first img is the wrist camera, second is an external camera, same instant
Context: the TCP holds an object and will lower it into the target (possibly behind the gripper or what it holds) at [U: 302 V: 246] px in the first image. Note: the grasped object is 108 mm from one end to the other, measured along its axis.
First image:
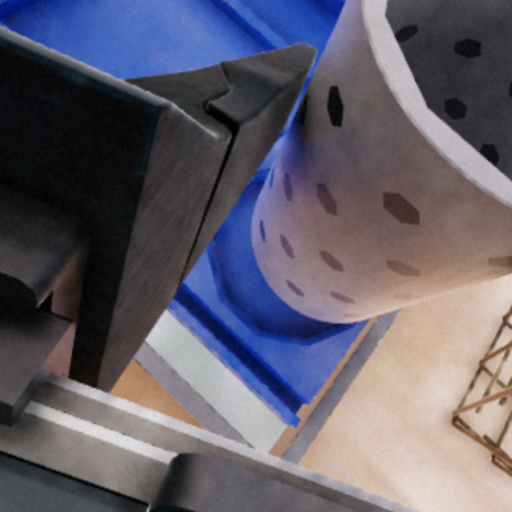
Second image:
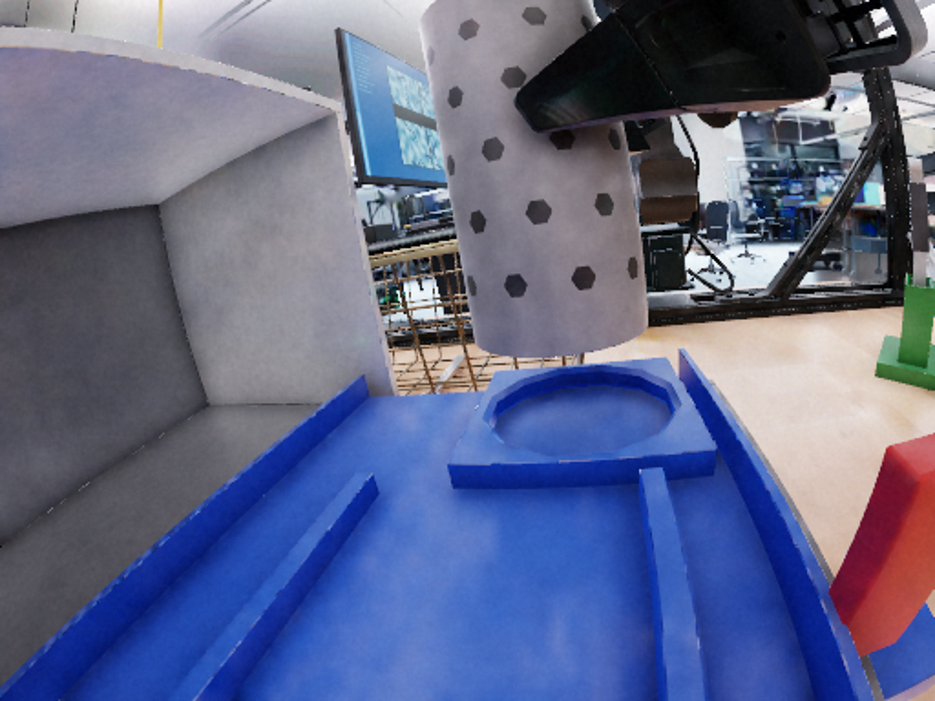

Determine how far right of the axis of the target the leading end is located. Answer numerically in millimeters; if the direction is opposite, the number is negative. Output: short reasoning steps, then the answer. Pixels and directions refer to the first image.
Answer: Leading end at (339, 230), target at (302, 246)
Gap along the axis ≈ 24.3 mm
Pushed straight in, it lands at (320, 247)
Its miss has a component of 18.6 px right
Scale that way ≈ 2.61 px/mm
Offset = 18.6 / 2.61 = 7.1 mm
Answer: 7.1
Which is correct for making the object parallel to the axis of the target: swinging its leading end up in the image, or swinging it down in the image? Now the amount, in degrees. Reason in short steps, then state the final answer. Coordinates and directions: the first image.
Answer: Leading end at (339, 230)
50 mm back along its center line: (396, 177)
If it were straight, that would be at (396, 176)
The difference has a component of 0.9 px down in the image
At about 3.79 px/mm, that's 0.9 / 3.79 = 0.2 mm
Its tail end leans asin(0.2 / 50) = 0° that way
Answer: 0 deg
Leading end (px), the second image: (561, 328)
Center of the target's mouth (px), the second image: (581, 400)
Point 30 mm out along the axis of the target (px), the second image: (573, 314)
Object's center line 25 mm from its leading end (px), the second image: (551, 253)
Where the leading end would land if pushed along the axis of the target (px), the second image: (568, 395)
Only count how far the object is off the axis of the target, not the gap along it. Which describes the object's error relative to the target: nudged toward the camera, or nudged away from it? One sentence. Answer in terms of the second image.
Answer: It's nudged away from the camera.
